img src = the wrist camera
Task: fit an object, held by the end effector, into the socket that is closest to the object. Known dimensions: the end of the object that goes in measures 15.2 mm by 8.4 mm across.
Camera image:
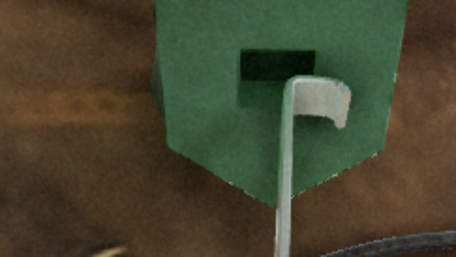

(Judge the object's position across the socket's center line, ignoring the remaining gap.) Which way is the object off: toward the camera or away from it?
Away from the camera, 2 mm.
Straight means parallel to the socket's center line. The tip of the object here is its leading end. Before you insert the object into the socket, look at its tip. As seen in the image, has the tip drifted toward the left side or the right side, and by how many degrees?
The right side, 1.8 degrees
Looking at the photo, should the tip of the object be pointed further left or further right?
It should be pointed further left.
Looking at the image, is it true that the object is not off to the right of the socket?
No
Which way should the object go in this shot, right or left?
It should go left.
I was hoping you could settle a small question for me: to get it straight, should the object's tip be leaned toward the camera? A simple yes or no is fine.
No
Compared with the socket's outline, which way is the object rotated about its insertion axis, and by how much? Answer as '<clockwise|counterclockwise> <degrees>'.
clockwise 3.3
